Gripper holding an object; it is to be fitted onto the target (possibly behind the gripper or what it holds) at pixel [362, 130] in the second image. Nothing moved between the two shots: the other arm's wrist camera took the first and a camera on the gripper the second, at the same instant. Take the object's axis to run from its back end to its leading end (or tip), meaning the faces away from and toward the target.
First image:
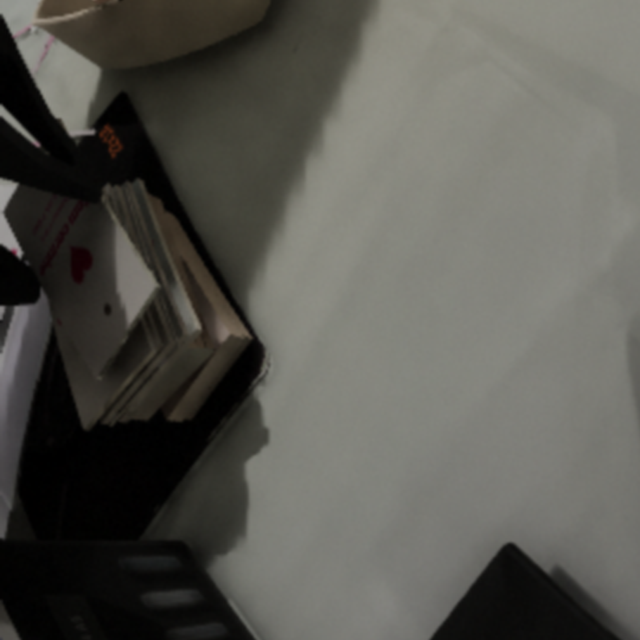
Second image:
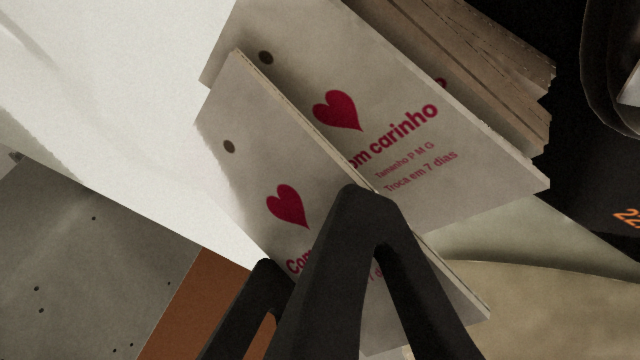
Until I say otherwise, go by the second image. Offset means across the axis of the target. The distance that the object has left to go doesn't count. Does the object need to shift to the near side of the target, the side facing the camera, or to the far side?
near

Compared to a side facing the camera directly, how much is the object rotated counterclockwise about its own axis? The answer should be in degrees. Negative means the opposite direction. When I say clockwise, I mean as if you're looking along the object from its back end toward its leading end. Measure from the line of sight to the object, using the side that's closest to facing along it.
-6

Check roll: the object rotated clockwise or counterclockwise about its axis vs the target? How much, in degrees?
Counterclockwise, 3°

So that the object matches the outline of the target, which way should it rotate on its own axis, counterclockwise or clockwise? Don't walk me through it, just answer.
Clockwise

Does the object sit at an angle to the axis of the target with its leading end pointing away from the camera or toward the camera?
Away

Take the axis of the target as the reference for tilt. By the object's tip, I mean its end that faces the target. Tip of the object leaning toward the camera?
No

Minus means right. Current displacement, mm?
3 mm

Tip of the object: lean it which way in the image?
Left
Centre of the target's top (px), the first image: (88, 302)
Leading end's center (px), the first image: (75, 246)
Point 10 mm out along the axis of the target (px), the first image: (70, 296)
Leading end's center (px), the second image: (314, 221)
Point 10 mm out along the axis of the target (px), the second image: (351, 157)
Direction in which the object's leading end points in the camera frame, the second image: [0.49, -0.49, 0.72]
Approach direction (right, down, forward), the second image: [0.33, -0.75, 0.57]
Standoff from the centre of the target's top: 21 mm
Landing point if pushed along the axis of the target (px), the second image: (337, 166)
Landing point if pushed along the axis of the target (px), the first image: (112, 262)
